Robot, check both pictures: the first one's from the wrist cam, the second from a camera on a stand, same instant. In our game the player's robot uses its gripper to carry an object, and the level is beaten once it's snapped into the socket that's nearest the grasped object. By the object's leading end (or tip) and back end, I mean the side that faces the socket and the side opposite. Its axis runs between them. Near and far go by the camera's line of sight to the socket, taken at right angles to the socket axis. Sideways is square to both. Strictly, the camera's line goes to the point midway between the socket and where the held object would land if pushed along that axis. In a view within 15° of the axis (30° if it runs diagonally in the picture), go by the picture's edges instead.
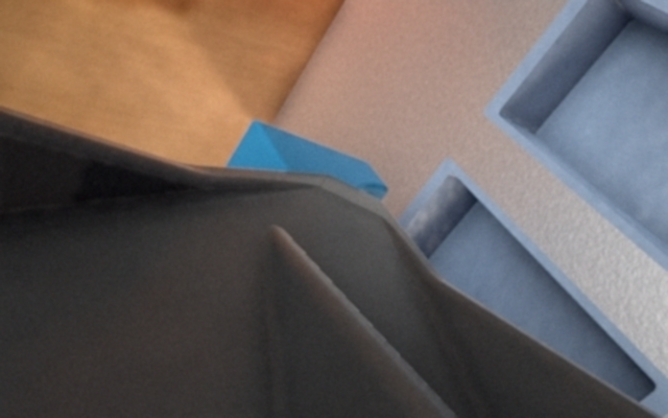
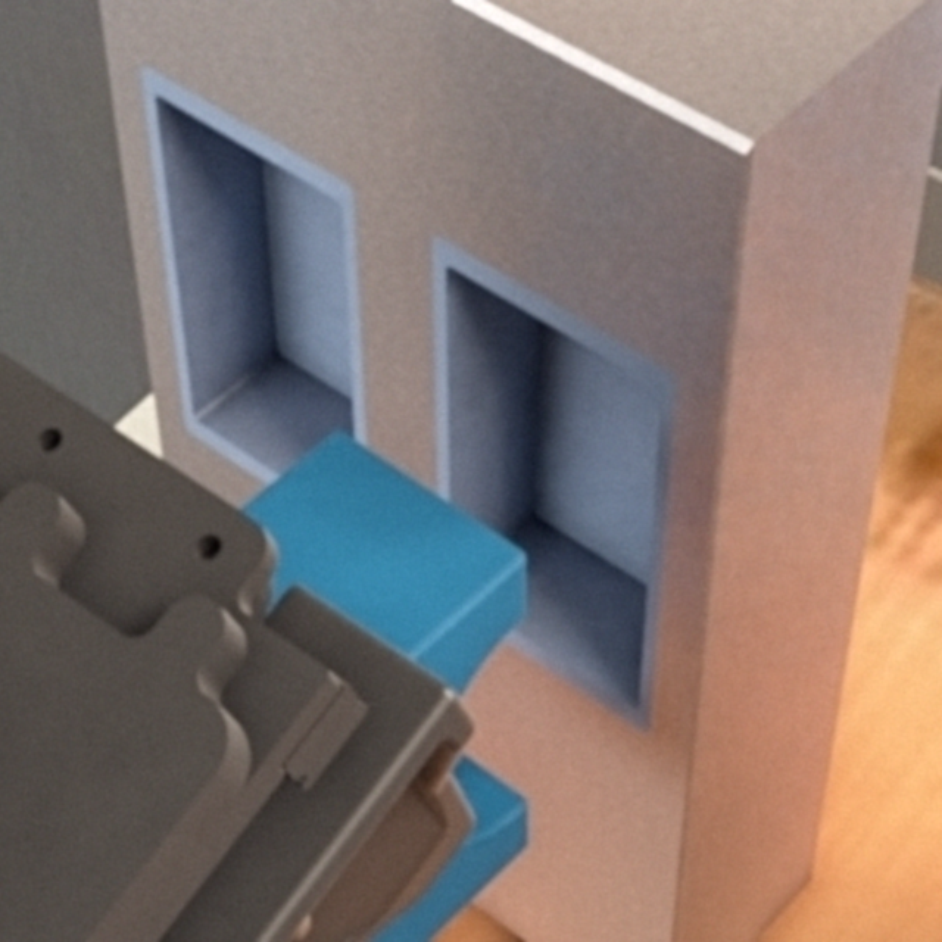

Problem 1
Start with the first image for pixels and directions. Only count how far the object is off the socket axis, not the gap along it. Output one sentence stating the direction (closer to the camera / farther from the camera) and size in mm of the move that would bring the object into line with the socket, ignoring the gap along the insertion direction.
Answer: Move it 4.9 mm closer to the camera.
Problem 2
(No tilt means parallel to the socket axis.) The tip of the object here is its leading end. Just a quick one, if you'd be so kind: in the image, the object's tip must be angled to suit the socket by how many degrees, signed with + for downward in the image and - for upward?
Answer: -1.9°
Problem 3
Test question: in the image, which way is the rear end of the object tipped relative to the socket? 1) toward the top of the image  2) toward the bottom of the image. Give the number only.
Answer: 1
